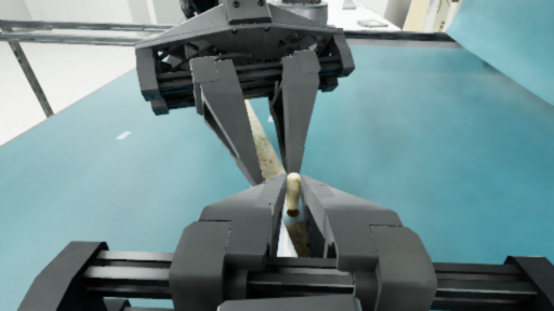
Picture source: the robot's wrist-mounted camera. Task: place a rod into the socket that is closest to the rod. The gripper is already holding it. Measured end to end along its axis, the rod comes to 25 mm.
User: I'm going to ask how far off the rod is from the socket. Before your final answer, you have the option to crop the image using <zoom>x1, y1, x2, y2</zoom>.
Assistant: <zoom>240, 160, 350, 270</zoom>
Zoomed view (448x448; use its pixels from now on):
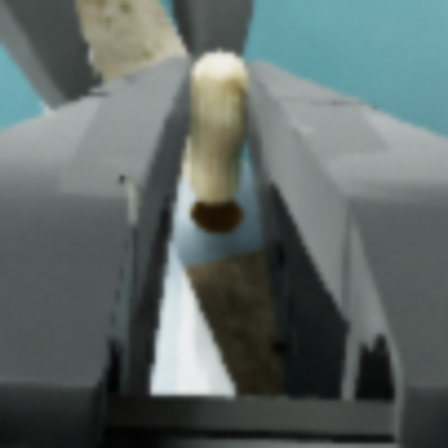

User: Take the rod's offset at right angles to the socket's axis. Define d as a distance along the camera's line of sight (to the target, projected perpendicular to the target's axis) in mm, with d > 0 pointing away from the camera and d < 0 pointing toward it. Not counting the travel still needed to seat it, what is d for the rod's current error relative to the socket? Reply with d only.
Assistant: 4.8

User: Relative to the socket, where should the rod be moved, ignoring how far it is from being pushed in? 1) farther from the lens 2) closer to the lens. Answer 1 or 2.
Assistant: 2
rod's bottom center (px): (213, 189)
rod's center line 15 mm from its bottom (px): (218, 117)
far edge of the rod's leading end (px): (214, 170)
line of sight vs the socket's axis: 44°
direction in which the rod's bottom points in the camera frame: [-0.01, 0.81, 0.59]
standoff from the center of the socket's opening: 0.03 cm
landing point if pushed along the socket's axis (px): (213, 190)
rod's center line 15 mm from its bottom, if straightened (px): (217, 116)
